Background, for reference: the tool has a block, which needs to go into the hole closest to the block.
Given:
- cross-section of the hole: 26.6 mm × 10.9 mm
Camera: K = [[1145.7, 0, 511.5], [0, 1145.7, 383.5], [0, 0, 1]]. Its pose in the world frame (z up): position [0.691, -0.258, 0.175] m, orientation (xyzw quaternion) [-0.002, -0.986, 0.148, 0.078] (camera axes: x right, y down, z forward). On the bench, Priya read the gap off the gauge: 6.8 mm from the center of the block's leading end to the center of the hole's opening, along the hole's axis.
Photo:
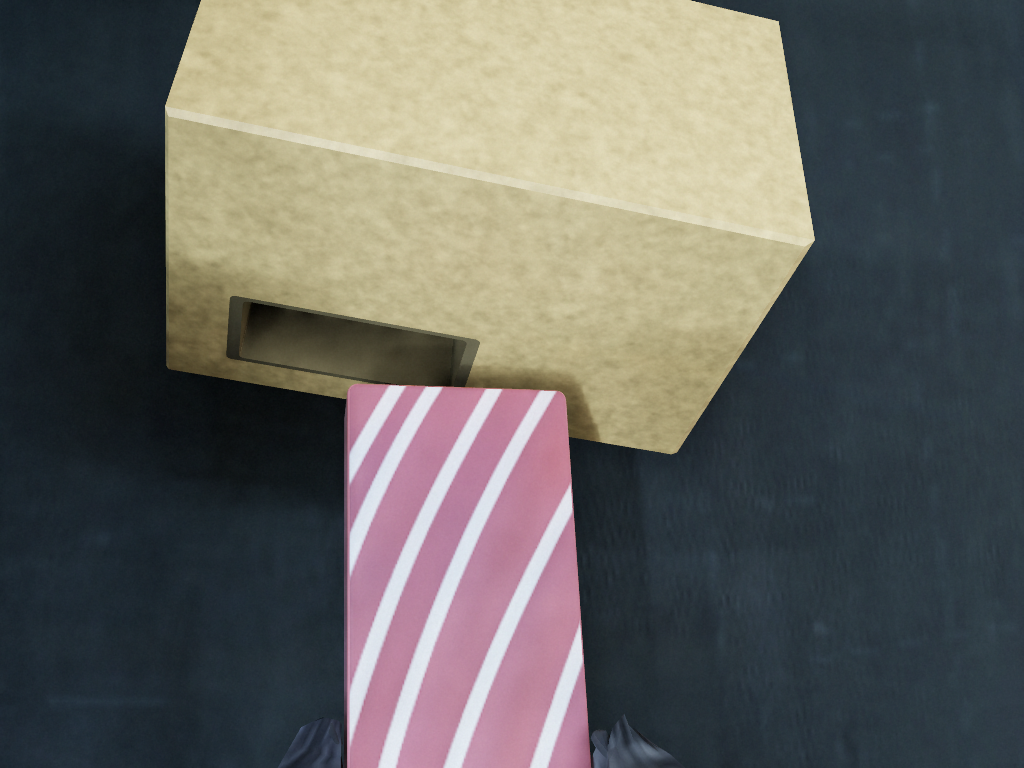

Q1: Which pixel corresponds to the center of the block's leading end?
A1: (453, 398)

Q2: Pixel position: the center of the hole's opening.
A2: (351, 349)

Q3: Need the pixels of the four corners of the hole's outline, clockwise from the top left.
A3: (243, 300), (467, 341), (450, 393), (238, 357)

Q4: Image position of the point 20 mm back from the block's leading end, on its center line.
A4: (458, 565)

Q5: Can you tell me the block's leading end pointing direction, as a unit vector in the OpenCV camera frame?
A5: [-0.05, -0.92, 0.39]

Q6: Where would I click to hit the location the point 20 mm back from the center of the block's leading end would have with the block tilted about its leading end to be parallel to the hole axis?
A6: (440, 549)

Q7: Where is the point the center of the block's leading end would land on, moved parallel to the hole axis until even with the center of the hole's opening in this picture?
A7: (457, 353)

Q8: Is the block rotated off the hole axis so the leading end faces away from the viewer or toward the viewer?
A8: toward

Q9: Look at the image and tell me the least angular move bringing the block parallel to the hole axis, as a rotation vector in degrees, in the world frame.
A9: [13, 1, -7]

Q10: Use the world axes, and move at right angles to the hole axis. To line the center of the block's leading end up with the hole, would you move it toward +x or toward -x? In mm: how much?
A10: 13 mm +x

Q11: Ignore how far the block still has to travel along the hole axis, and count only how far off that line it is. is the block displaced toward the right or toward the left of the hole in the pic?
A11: toward the right

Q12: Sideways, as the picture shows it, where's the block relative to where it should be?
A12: Too far right

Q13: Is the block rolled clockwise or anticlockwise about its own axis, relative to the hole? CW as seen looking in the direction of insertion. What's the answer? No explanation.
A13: anticlockwise

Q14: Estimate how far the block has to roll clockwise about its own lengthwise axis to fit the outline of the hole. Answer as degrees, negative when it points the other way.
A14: +4

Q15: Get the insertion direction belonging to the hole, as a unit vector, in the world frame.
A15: [-0.12, -0.94, -0.33]

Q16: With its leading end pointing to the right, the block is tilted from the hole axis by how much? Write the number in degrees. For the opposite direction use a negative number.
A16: -7

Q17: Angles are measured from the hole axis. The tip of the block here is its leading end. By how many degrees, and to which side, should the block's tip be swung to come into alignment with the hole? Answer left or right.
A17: 7 degrees, right

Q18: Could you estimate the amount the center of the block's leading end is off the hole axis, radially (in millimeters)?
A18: 13
